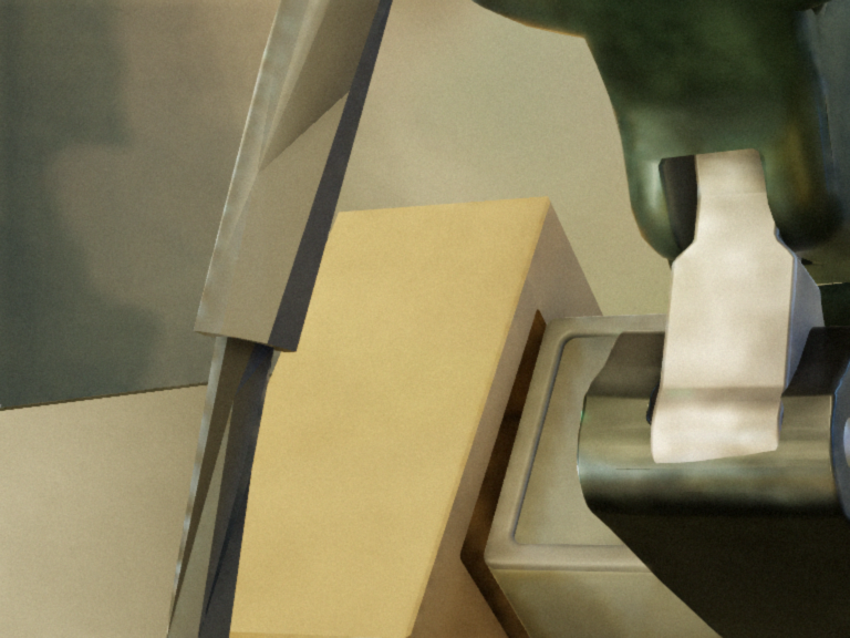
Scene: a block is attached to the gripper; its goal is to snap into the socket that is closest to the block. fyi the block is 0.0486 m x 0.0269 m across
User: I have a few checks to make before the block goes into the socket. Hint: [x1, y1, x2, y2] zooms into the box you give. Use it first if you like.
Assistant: [300, 118, 820, 638]
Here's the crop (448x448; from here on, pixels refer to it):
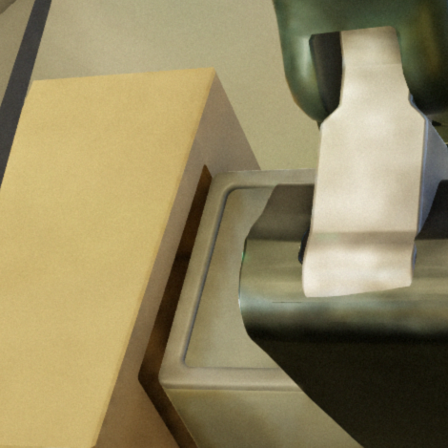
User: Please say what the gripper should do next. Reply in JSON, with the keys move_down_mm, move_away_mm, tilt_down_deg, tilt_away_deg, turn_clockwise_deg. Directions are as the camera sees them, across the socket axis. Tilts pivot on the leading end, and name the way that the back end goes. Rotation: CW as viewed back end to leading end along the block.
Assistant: {"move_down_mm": -0.3, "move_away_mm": -0.4, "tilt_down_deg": 0, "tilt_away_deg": -2, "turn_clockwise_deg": 2}
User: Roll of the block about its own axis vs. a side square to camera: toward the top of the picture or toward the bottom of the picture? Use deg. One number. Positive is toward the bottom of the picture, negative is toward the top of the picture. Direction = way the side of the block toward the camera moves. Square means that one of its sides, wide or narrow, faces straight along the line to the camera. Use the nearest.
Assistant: -35
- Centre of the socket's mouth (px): [198, 312]
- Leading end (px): [207, 313]
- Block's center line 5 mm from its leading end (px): [232, 313]
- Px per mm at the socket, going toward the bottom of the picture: 5.3
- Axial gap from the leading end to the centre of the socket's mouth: 1.8 mm
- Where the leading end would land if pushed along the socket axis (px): [199, 313]
